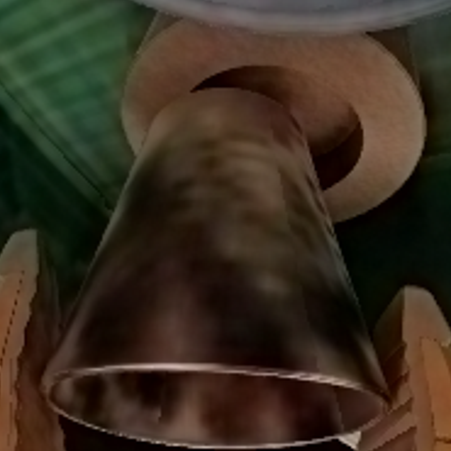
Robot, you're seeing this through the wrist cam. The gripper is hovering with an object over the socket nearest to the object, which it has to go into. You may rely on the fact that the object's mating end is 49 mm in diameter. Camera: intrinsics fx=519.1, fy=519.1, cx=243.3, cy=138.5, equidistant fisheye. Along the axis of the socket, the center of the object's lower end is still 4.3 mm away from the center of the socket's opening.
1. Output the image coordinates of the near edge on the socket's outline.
[286, 67]

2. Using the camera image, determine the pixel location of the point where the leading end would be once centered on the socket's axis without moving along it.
[267, 150]

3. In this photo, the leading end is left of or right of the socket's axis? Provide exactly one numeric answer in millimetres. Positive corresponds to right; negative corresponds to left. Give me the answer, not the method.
-12

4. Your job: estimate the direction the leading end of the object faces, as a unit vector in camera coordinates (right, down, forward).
[0.01, -0.72, 0.69]

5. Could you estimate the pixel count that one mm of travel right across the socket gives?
3.5

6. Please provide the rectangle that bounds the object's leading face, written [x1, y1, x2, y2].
[149, 84, 303, 190]

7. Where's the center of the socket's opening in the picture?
[269, 140]

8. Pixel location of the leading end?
[225, 143]

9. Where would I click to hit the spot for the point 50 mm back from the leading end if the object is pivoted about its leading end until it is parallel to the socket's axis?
[189, 301]

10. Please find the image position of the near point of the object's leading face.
[234, 84]

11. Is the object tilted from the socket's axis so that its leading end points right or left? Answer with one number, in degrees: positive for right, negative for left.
-7

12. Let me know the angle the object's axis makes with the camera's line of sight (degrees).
47°

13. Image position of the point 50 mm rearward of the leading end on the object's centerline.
[218, 305]

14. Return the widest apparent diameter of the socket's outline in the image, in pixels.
187 px

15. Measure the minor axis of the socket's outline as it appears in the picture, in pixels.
132 px
